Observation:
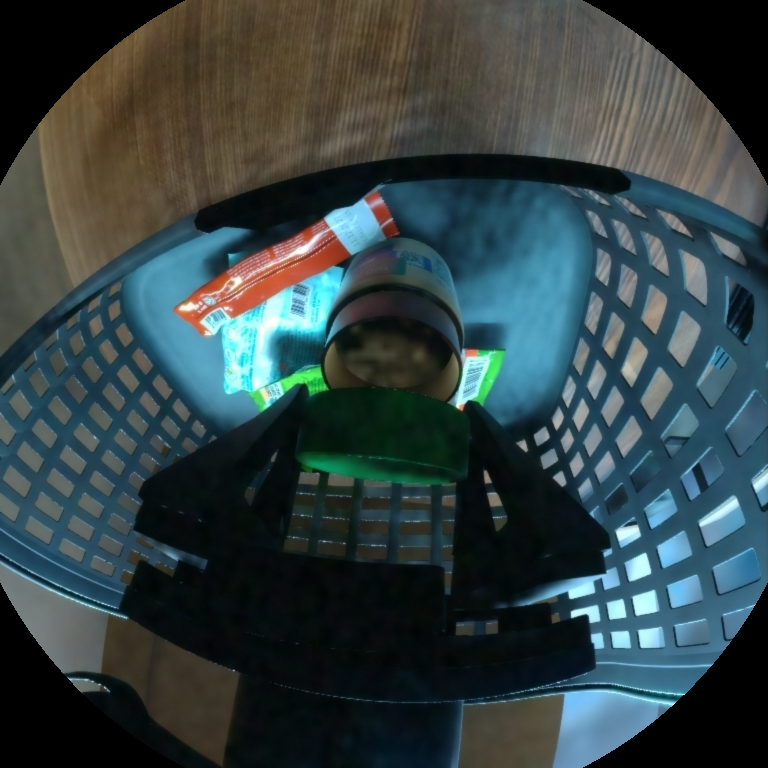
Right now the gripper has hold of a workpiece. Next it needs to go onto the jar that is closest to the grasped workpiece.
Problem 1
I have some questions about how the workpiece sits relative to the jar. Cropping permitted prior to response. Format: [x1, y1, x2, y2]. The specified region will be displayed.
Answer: [250, 280, 560, 590]
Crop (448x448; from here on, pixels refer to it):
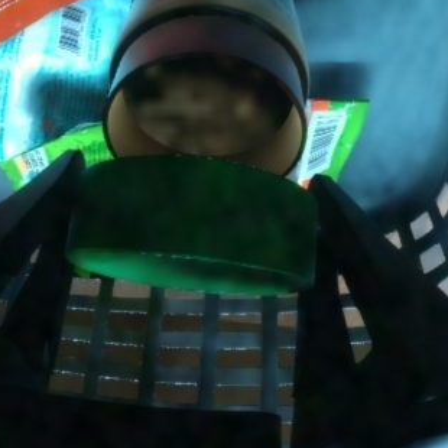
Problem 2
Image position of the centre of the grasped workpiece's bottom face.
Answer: (197, 204)
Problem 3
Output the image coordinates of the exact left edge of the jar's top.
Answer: (101, 130)
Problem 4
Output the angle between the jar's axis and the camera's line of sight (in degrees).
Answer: 44
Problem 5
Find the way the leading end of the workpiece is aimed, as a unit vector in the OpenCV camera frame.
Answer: [0.12, -0.90, 0.41]
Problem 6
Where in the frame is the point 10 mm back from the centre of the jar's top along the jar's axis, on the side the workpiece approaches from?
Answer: (201, 165)
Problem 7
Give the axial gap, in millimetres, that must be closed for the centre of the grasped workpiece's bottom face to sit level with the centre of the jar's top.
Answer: 16.1 mm
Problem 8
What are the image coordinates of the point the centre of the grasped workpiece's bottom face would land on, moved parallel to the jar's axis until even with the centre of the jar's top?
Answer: (201, 161)
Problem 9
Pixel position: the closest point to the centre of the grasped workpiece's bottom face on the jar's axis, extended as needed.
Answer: (199, 183)
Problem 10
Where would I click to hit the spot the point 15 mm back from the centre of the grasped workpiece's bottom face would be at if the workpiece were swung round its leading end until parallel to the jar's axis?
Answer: (192, 250)
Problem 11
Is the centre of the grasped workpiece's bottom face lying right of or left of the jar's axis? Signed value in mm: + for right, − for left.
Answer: -0.1
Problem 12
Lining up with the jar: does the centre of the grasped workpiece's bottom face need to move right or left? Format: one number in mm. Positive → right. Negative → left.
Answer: 0.1
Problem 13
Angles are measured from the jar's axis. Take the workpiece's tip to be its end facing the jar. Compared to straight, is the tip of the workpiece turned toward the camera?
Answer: Yes
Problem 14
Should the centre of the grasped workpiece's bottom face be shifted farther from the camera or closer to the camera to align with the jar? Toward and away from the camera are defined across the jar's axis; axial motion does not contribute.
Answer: closer
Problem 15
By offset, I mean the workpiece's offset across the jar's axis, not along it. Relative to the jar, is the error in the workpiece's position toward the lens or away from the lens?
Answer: Away from the lens
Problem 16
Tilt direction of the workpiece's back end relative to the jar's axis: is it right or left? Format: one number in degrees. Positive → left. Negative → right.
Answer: 1
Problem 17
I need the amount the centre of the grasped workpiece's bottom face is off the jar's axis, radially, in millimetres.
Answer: 9.0
